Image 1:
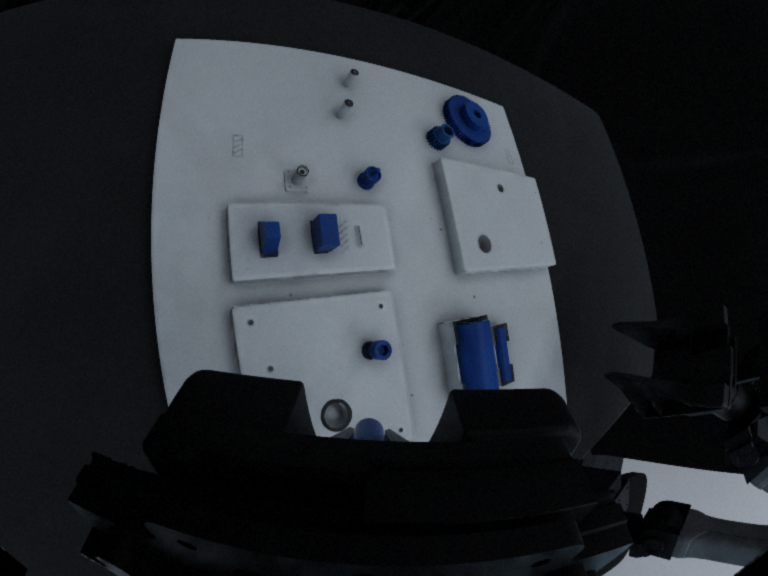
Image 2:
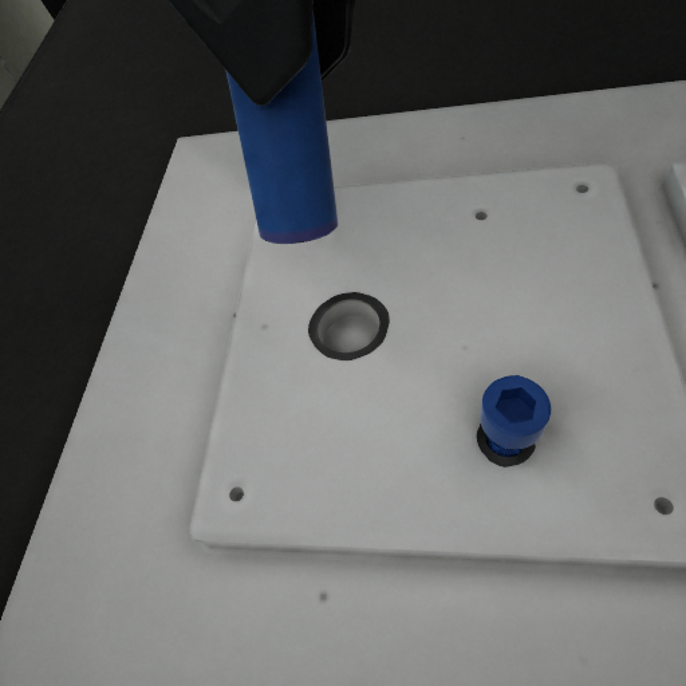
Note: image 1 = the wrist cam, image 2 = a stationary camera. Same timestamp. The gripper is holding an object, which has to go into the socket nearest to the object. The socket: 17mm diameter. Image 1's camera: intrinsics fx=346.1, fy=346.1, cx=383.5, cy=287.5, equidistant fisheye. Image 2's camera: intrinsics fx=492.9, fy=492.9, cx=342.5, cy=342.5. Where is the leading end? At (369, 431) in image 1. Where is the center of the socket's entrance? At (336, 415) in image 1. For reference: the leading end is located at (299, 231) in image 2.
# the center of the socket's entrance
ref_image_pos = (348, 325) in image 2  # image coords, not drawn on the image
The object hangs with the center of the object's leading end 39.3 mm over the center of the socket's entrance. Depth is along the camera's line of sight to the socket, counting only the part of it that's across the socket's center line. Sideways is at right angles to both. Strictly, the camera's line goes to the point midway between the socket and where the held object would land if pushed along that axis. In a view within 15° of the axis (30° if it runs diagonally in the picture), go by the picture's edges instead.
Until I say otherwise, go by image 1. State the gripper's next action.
Tilt the object's back end 16 deg toward the top of the picture and 23 deg away from the viewer, pivoting on its leading end. Move the object 1.2 mm toward the top of the picture and 4.1 mm toward the viewer. Then guide it straight in.
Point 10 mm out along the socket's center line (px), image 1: (342, 418)
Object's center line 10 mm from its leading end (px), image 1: (369, 437)
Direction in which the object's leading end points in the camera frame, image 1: [-0.04, 0.11, 0.99]
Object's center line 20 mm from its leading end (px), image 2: (281, 124)
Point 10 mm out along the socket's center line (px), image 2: (341, 303)
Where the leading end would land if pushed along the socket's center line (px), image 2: (335, 333)
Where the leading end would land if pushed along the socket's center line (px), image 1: (341, 419)
